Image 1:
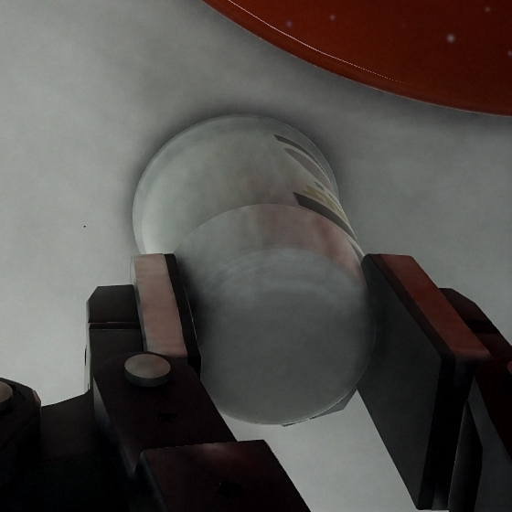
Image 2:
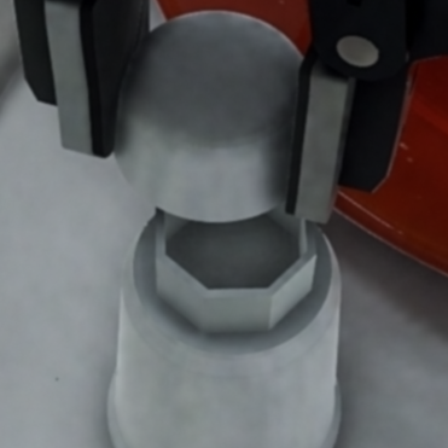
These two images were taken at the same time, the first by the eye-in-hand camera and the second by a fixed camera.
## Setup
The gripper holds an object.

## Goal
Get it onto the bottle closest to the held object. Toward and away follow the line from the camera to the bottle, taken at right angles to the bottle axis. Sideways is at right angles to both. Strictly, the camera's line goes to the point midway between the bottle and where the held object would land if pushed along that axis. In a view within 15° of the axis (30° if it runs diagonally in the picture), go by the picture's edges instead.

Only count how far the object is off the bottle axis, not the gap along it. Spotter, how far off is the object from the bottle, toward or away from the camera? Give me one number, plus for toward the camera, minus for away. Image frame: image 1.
+14 mm

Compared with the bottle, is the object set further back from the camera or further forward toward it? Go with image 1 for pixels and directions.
Further forward

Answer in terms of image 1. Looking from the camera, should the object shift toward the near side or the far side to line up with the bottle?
Far side

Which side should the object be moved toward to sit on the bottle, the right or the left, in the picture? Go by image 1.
right

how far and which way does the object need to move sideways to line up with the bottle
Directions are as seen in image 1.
2 mm right
